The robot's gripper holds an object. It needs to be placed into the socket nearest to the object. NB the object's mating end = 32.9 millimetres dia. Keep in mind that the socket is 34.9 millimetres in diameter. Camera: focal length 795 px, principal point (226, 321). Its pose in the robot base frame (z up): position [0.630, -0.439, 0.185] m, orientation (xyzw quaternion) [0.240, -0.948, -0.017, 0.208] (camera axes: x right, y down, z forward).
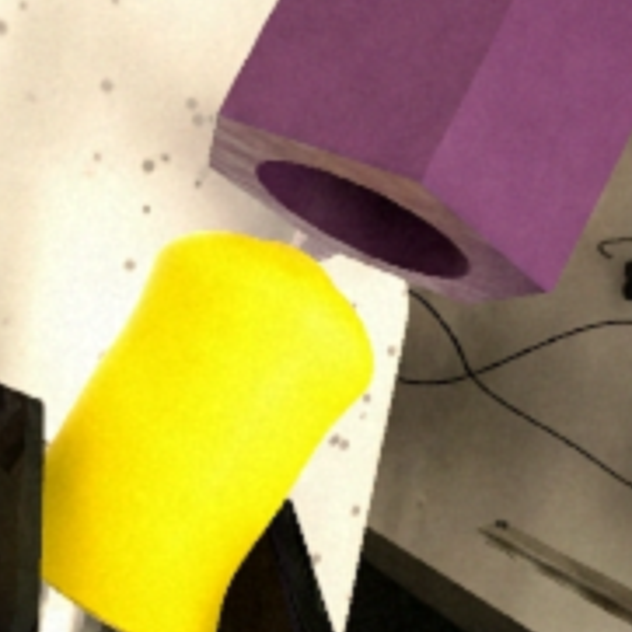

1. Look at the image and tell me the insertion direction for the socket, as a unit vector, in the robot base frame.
[0.00, -1.00, 0.00]

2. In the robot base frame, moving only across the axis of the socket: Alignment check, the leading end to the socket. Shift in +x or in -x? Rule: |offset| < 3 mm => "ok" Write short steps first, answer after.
Move right ≈ 5.0 mm, along [-0.88, 0.00, 0.47]
Move away from the camera ≈ 10.7 mm, along [-0.47, 0.00, -0.88]
x: 5.0 × -0.88 + 10.7 × -0.47 = -9.4 mm
Answer: -x

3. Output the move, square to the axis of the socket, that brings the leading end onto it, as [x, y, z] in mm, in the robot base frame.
[-9.4, 0.0, -7.2]

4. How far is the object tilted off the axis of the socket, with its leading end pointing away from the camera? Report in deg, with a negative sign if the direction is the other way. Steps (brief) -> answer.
If it were straight, the object would be seen about 80° from end-on
It's seen about 73° from end-on
Its rear end leans 80 - 73 = 7° towards the camera, so its leading end points away from the camera
Answer: 7

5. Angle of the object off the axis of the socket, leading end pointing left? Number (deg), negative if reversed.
-5

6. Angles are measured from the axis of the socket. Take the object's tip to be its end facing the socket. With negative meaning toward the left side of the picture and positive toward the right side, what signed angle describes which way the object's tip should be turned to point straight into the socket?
-5°

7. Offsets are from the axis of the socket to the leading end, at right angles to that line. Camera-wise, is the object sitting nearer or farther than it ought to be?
nearer

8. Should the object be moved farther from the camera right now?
Yes

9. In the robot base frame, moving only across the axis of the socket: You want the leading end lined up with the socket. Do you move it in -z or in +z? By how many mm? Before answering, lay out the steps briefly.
Move right ≈ 5.0 mm, along [-0.88, 0.00, 0.47]
Move away from the camera ≈ 10.7 mm, along [-0.47, 0.00, -0.88]
z: 5.0 × 0.47 + 10.7 × -0.88 = -7.1 mm
Answer: -z, 7.1 mm
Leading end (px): (300, 259)
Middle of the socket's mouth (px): (359, 222)
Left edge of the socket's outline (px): (255, 170)
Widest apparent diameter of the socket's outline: 238 px
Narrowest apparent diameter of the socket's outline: 60 px

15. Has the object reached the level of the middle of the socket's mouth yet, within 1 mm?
No
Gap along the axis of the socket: 10.9 mm
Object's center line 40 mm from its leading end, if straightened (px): (162, 525)
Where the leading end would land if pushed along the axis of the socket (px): (337, 189)
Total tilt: 9°
